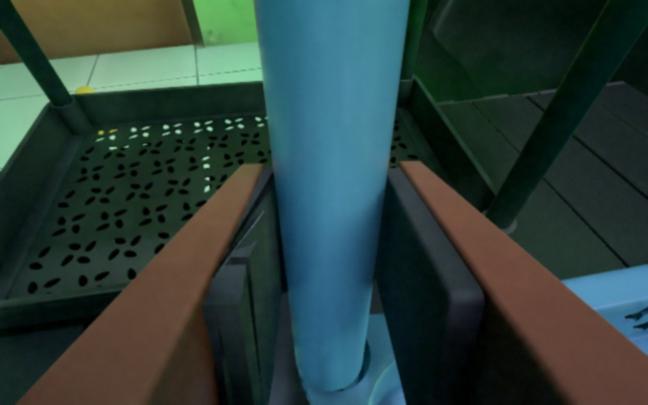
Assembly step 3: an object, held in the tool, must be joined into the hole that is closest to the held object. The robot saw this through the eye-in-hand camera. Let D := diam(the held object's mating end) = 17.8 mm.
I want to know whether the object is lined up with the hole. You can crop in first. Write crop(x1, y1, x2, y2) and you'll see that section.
crop(150, 135, 420, 405)
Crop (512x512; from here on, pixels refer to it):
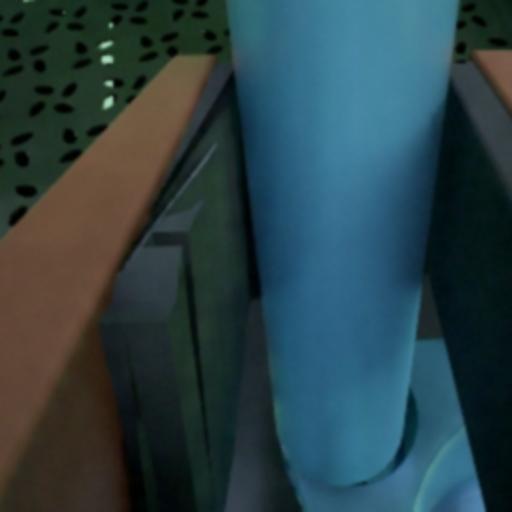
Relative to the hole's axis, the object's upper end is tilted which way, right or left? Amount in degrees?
left, 3°
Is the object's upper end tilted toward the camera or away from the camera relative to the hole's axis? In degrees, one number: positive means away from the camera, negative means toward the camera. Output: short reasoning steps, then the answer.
If it were straight, the object would be seen about 16° from end-on
It's seen about 32° from end-on
Its upper end leans 32 - 16 = 16° away from the camera, so its lower end points toward the camera
So: 16
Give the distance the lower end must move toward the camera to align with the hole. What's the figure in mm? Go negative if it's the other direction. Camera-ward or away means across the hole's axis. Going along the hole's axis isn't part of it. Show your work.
Lower end at (339, 426), hole at (353, 412)
Gap along the axis ≈ 7.0 mm
Pushed straight in, it lands at (338, 440)
Its miss has a component of 29.1 px toward the camera
Scale that way ≈ 7.04 px/mm
Offset = 29.1 / 7.04 = 4.1 mm
So: -4.1
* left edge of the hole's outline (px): (290, 404)
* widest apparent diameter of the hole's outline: 135 px
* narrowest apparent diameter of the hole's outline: 126 px
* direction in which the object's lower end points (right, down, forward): [0.00, 0.84, 0.55]
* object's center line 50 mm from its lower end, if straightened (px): (352, 239)
